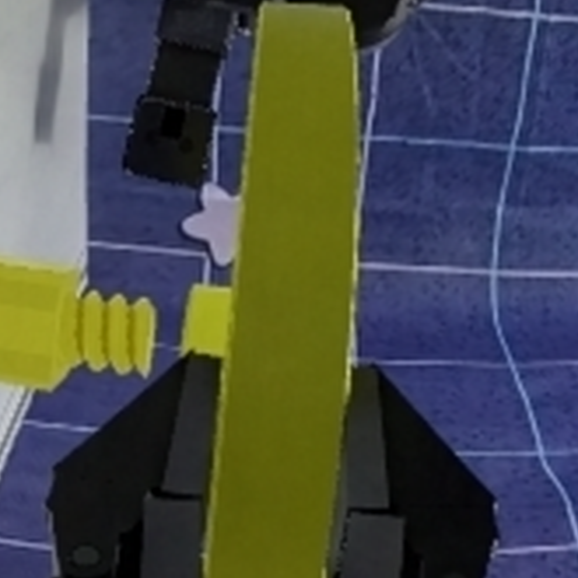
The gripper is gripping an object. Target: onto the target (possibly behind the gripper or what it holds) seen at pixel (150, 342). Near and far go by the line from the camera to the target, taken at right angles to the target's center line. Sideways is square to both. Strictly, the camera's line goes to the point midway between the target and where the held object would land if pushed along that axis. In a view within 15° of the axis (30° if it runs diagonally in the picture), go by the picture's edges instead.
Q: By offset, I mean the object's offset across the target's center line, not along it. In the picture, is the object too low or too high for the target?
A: It's too low in the picture.

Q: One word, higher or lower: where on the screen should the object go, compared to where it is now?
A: higher

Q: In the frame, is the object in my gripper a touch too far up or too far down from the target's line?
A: down
